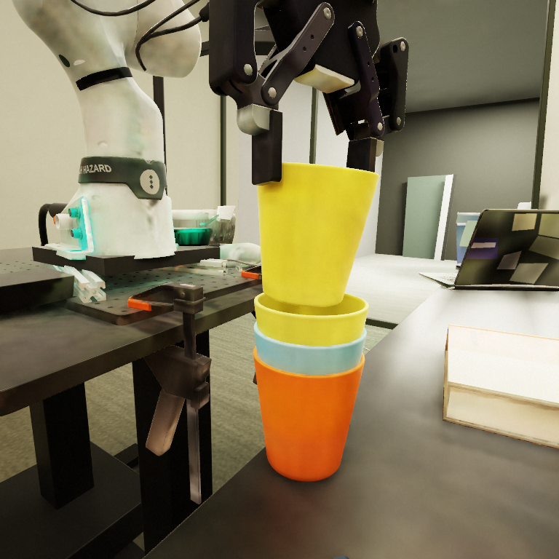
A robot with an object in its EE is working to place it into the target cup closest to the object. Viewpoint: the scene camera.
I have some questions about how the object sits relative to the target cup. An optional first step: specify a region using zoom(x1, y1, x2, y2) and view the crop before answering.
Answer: zoom(160, 120, 420, 380)
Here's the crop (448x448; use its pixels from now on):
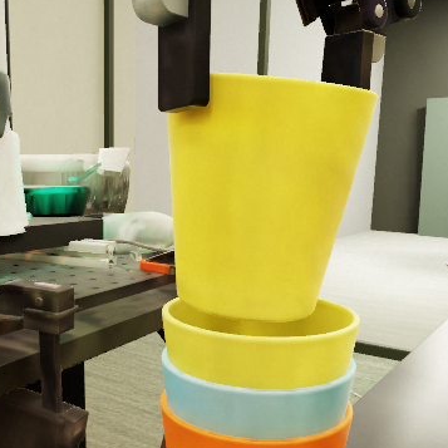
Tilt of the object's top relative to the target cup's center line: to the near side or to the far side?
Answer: near side
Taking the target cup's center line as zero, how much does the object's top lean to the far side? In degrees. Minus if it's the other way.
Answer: -2
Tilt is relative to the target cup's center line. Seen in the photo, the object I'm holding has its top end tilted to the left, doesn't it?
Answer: No
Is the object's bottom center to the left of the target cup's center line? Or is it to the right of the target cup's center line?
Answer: left
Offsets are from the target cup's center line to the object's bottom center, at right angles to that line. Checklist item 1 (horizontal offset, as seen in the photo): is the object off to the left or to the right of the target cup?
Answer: Left
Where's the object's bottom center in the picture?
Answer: [245, 302]
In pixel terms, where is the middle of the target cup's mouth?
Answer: [259, 310]
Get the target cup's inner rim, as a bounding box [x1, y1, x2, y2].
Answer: [168, 291, 353, 336]
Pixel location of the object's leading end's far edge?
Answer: [246, 285]
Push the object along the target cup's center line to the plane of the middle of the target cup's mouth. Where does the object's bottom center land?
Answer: [244, 309]
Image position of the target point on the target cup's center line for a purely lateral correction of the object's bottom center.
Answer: [260, 303]
